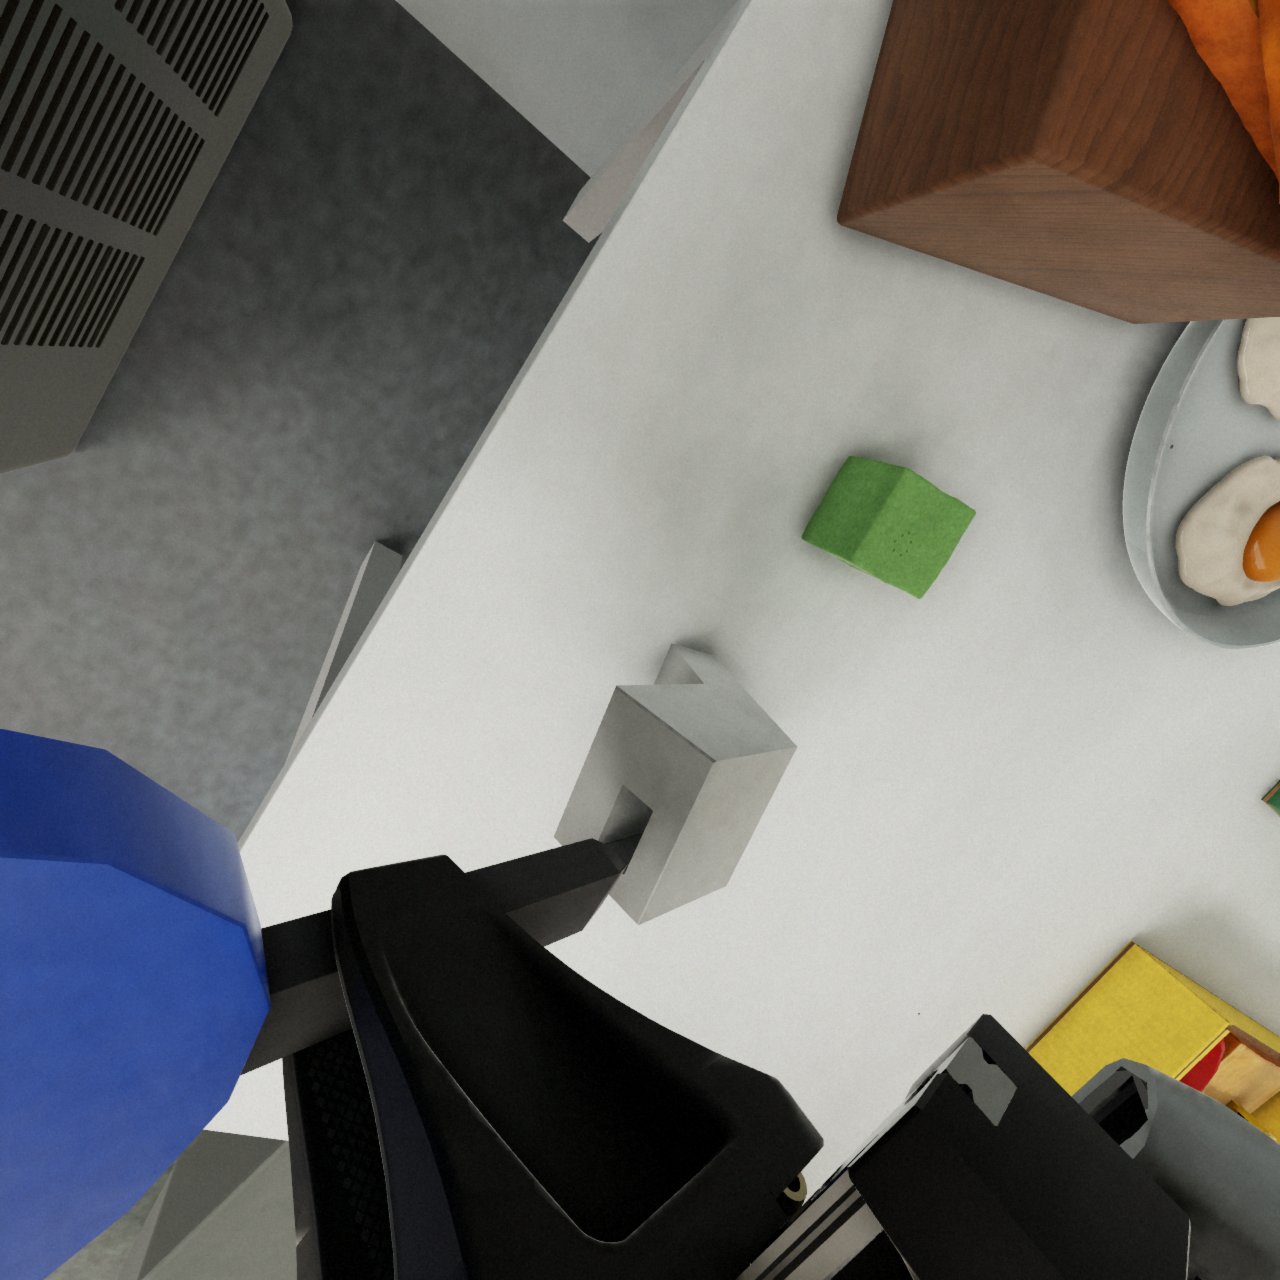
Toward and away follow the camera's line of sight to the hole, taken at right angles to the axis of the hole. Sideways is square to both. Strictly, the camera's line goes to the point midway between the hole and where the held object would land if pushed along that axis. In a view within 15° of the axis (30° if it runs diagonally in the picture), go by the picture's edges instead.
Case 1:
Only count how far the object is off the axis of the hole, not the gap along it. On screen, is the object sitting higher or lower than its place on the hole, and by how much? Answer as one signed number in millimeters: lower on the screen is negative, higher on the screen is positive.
-10 mm

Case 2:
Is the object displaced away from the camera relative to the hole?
No

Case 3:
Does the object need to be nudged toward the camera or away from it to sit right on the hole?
Away from it

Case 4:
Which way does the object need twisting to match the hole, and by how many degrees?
Counterclockwise, 8°
